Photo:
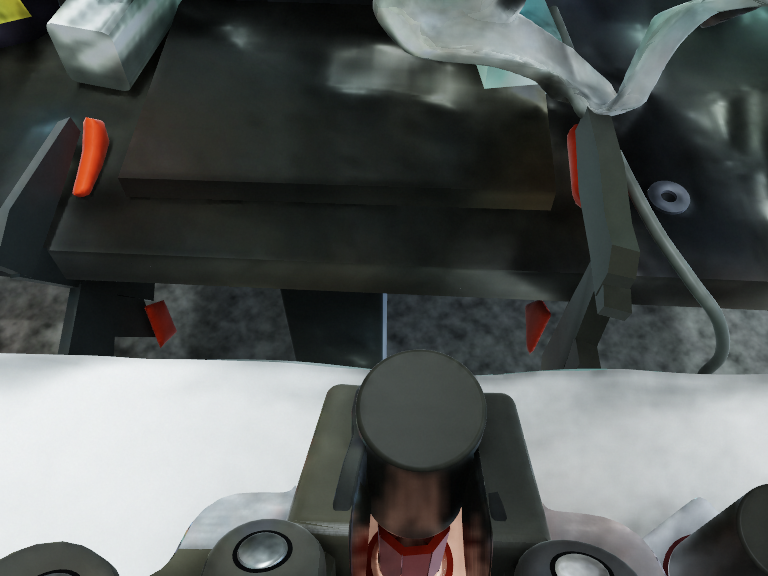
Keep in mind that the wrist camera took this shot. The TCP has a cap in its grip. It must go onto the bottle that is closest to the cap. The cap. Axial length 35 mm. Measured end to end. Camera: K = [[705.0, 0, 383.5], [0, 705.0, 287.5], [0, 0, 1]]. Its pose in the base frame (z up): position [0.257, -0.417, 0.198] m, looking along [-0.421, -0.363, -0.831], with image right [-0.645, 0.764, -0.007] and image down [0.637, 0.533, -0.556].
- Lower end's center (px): [414, 488]
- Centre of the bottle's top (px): [413, 517]
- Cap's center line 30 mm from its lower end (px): [419, 419]
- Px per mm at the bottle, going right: 6.0
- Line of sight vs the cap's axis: 17 degrees
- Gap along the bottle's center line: 2.5 mm
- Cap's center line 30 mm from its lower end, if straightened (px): [420, 416]
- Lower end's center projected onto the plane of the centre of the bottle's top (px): [413, 492]
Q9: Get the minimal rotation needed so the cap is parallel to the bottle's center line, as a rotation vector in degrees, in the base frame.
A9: [0, -1, 0]
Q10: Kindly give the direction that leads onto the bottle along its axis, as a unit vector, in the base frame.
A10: [0.00, 0.00, -1.00]
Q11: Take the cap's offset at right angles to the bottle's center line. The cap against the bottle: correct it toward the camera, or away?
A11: toward the camera
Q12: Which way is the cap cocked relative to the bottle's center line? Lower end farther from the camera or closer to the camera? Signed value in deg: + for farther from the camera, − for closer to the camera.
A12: 1
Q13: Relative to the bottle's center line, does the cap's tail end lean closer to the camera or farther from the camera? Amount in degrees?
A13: Closer, 1 degree
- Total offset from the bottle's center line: 4.2 mm
